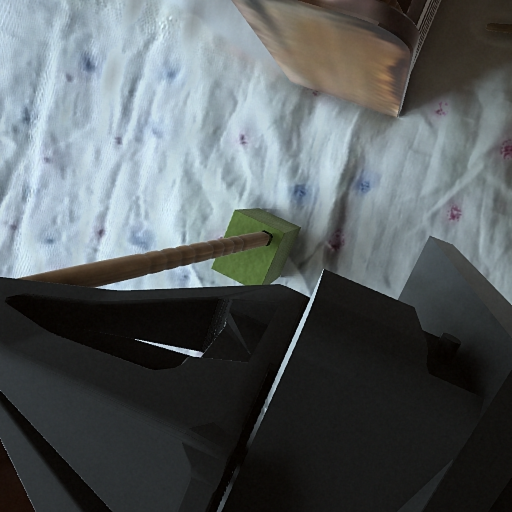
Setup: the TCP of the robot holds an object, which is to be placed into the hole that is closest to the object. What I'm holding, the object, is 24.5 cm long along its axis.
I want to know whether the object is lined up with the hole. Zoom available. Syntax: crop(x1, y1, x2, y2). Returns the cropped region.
crop(210, 180, 310, 280)
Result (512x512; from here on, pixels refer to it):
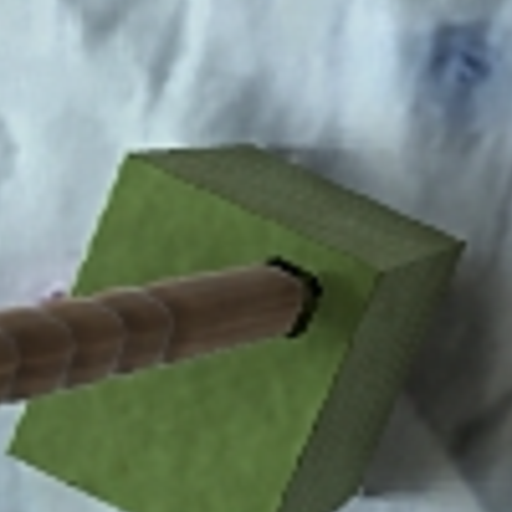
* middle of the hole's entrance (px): [282, 298]
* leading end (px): [273, 299]
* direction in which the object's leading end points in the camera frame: [0.46, -0.13, 0.88]
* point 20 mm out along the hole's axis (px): [232, 314]
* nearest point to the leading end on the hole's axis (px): [274, 300]
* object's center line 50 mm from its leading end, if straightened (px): [124, 347]
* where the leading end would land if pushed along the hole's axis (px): [281, 296]

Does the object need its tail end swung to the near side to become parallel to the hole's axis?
yes

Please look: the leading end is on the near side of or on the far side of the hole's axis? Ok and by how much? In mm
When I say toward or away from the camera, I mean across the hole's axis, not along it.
0 mm
